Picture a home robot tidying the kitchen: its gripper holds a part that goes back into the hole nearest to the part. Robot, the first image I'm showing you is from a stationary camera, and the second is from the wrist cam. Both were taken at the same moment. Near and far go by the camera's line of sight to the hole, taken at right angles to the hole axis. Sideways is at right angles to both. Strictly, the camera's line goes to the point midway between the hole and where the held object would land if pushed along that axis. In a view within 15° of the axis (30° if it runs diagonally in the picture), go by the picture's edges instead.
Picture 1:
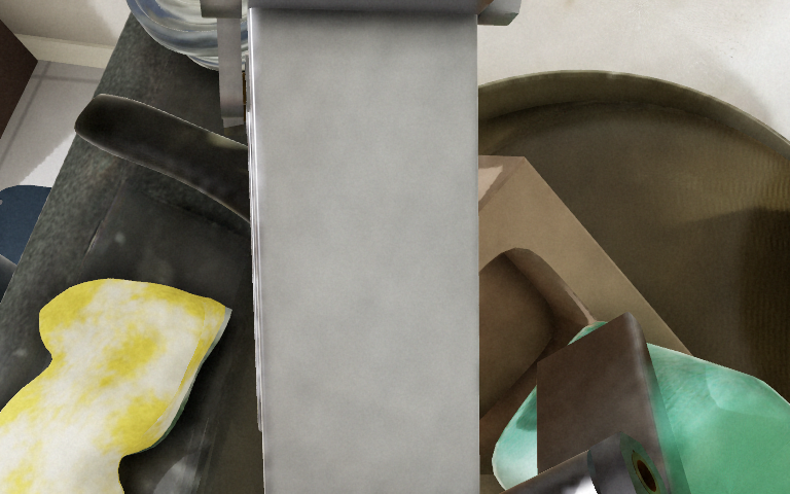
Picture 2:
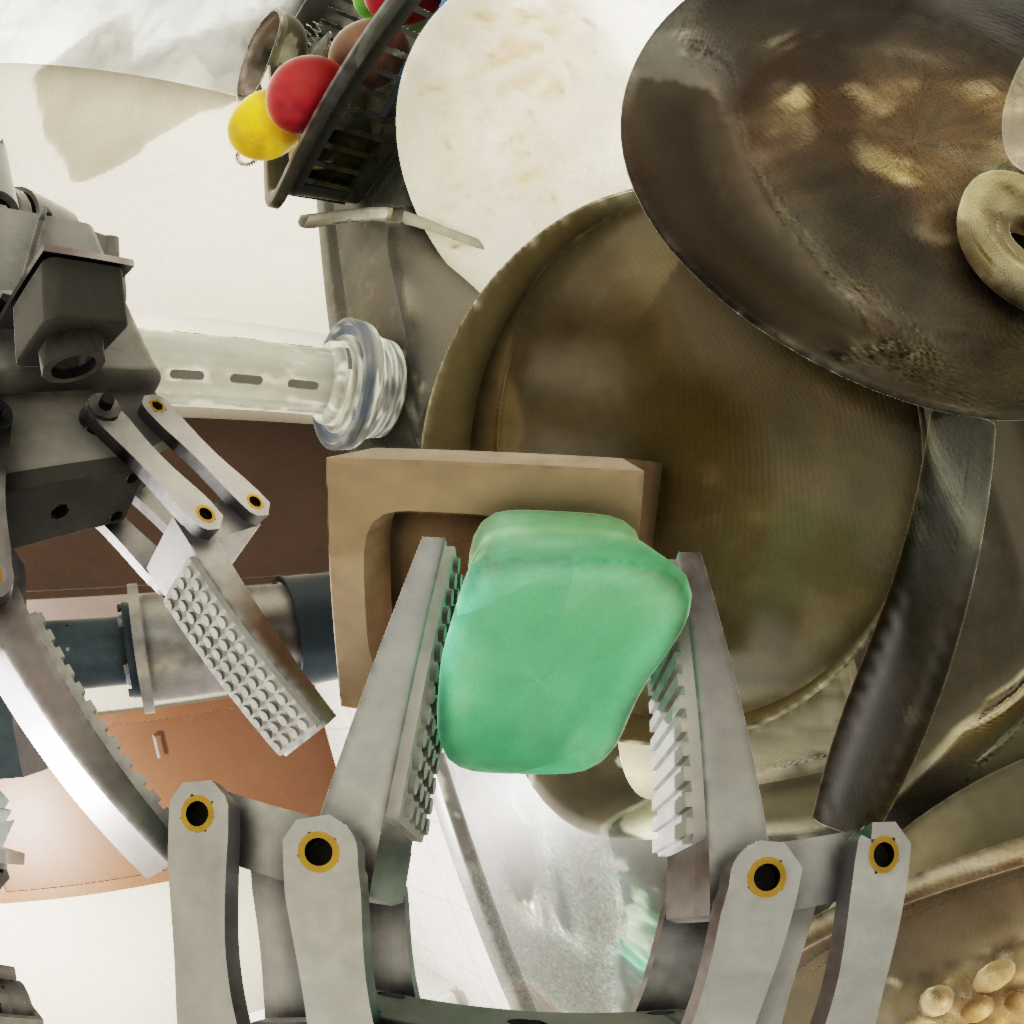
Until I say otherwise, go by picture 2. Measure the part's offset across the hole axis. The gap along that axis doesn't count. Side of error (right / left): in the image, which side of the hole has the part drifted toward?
Right
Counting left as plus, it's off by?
-26.1 mm
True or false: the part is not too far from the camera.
True
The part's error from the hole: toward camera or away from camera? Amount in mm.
Toward camera, 8.7 mm.
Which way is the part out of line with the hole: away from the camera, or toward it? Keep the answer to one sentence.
It is out of line toward the camera.
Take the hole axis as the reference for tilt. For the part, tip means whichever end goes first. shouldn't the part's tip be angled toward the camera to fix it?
yes
